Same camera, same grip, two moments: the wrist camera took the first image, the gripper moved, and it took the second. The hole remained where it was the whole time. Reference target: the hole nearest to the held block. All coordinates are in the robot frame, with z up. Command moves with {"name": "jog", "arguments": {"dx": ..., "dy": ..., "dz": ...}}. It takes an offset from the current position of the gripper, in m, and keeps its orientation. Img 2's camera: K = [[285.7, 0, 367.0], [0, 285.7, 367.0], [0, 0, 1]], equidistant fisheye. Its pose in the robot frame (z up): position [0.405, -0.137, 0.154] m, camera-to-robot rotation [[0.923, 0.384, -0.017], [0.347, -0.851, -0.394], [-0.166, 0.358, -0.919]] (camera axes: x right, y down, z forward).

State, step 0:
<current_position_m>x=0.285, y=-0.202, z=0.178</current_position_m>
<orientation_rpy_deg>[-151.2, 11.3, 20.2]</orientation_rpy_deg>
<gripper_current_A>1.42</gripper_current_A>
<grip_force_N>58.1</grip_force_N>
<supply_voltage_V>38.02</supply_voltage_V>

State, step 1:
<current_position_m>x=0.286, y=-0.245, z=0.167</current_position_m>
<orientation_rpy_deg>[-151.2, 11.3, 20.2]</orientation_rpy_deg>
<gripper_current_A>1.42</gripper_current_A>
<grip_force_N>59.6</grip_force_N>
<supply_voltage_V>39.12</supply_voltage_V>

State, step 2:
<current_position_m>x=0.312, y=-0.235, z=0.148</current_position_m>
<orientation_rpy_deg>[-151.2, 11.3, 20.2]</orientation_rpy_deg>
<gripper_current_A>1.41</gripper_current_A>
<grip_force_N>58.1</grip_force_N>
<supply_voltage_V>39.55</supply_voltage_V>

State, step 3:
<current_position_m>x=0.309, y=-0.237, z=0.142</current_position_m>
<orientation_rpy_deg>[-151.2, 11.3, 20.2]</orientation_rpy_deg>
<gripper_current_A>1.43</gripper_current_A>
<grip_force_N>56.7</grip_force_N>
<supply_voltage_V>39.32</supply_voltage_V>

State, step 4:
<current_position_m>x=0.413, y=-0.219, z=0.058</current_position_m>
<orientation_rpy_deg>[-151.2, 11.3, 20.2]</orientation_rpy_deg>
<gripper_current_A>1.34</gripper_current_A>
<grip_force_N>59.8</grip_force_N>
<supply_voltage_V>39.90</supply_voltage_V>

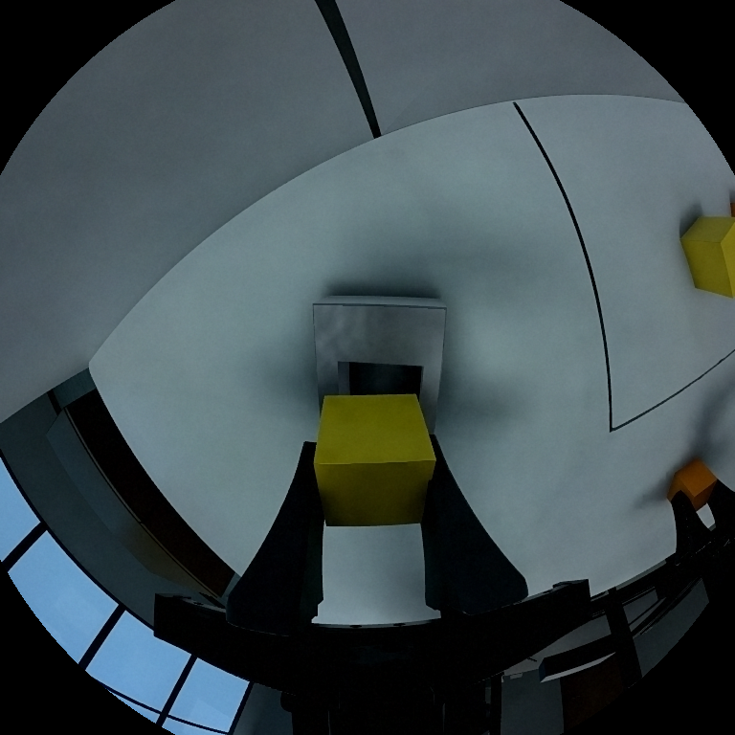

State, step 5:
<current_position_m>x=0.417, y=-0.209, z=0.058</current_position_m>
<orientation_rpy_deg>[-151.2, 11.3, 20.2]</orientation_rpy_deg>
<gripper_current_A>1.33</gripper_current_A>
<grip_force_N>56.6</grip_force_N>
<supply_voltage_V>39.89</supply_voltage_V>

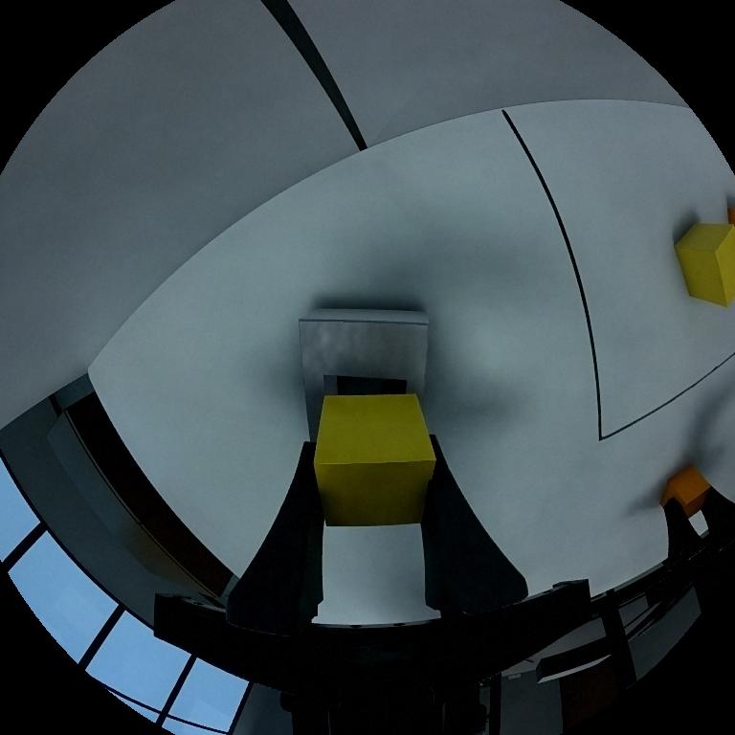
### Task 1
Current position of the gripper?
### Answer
x=0.417, y=-0.209, z=0.058
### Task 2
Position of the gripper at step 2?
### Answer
x=0.312, y=-0.235, z=0.148
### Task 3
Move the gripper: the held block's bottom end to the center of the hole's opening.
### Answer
{"name": "jog", "arguments": {"dx": -0.005, "dy": -0.001, "dz": -0.013}}
